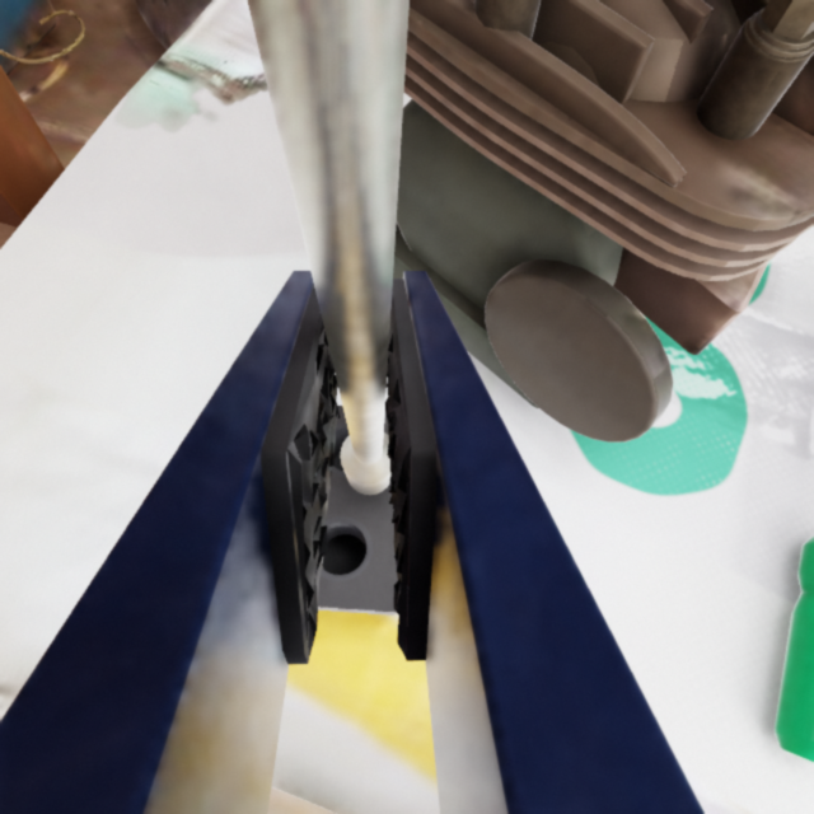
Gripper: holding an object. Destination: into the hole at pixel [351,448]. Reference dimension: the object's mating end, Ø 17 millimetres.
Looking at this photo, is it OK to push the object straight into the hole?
No. Tilt the object's tail end 7° away from the camera, pivoting on its leading end. Shift the object 6.0 mm left and 11.4 mm away from the camera. Then slide it straight in.
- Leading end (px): [370, 471]
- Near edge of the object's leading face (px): [372, 495]
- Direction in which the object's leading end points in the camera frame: [-0.04, 0.25, 0.97]
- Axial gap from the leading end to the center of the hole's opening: 6.4 mm
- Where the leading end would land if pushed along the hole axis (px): [370, 476]
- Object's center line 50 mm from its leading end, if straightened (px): [367, 423]
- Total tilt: 8°
